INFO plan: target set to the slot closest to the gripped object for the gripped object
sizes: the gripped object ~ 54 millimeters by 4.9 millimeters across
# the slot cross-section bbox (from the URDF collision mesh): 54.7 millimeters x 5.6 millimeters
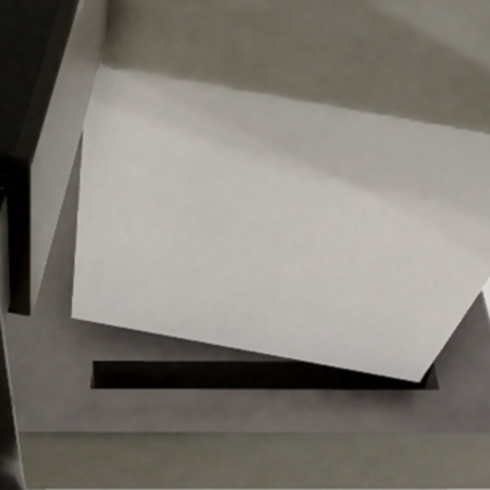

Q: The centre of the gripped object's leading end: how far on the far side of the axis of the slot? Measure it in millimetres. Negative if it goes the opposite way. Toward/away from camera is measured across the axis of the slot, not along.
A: 1.1

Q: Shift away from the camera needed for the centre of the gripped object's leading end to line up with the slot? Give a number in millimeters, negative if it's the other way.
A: -1.1

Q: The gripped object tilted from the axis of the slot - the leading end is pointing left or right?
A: Left

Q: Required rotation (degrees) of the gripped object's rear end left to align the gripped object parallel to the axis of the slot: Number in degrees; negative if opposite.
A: 8

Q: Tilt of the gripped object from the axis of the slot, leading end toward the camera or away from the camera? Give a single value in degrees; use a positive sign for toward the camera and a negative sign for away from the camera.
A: -7

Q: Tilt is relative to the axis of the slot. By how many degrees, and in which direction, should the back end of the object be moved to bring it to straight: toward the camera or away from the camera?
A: 7°, away from the camera

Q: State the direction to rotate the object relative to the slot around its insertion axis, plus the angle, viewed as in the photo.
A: counterclockwise, 8°

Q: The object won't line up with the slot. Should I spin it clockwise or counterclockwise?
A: Spin it 8° counterclockwise.
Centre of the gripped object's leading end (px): [248, 337]
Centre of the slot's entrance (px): [264, 375]
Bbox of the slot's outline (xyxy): [90, 360, 439, 389]
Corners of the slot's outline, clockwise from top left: [92, 360], [433, 362], [439, 389], [90, 389]
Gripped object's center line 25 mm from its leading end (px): [282, 240]
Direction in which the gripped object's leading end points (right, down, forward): [-0.14, 0.53, 0.84]
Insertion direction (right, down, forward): [-0.03, 0.65, 0.76]
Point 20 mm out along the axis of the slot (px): [275, 290]
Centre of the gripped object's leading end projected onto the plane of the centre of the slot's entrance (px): [245, 367]
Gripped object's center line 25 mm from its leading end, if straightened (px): [260, 219]
